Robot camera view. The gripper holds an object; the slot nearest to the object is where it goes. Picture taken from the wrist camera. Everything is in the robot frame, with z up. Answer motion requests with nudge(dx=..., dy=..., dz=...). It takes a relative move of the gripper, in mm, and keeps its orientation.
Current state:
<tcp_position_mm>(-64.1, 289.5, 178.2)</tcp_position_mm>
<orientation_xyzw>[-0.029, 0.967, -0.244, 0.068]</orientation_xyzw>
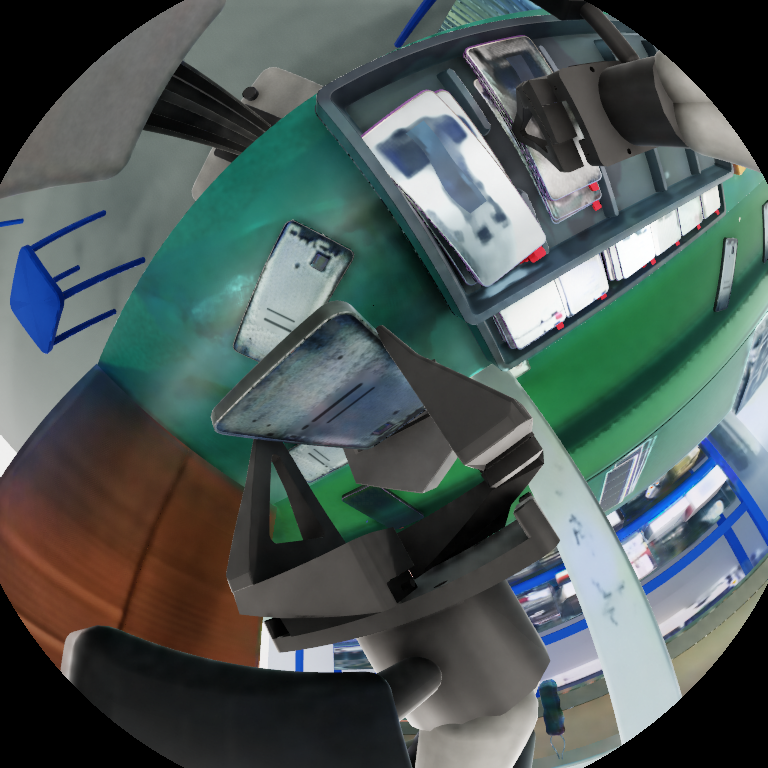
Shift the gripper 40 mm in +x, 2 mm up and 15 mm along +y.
nudge(dx=40.0, dy=15.0, dz=2.0)
